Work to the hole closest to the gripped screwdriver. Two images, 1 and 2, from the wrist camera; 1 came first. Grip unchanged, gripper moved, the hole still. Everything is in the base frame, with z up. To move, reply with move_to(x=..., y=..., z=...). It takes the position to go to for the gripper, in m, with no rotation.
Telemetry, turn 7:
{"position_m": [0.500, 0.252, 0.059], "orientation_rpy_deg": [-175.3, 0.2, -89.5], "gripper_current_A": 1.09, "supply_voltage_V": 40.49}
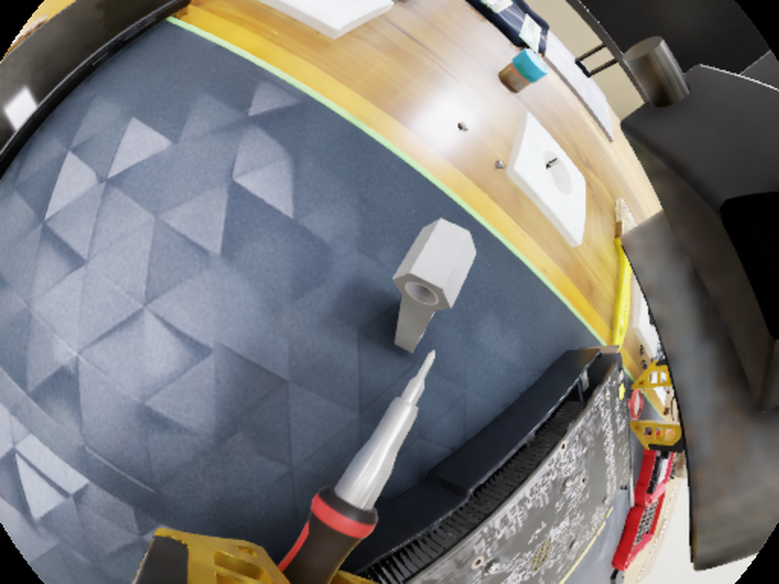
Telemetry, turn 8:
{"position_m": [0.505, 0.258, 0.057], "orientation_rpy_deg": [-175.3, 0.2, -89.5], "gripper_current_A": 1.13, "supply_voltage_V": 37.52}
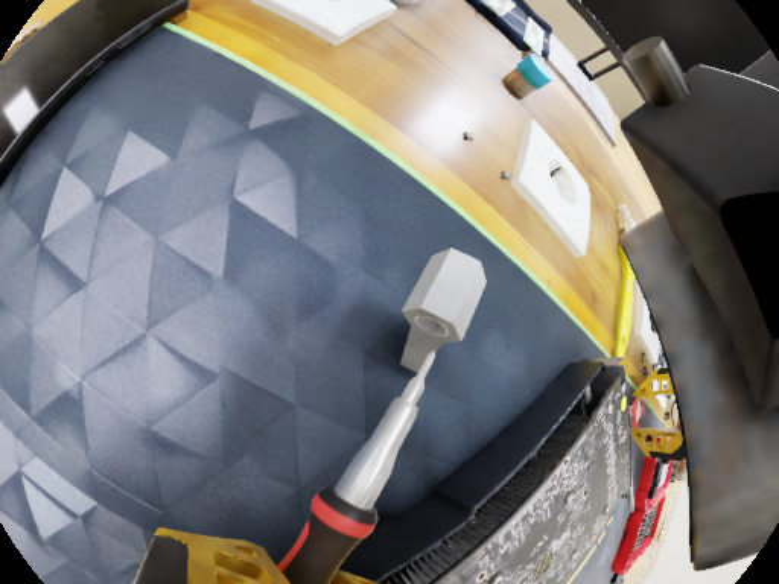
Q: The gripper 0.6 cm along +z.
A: move_to(x=0.505, y=0.258, z=0.063)

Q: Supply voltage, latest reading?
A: 37.52 V

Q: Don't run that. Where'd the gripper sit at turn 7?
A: [0.500, 0.252, 0.059]
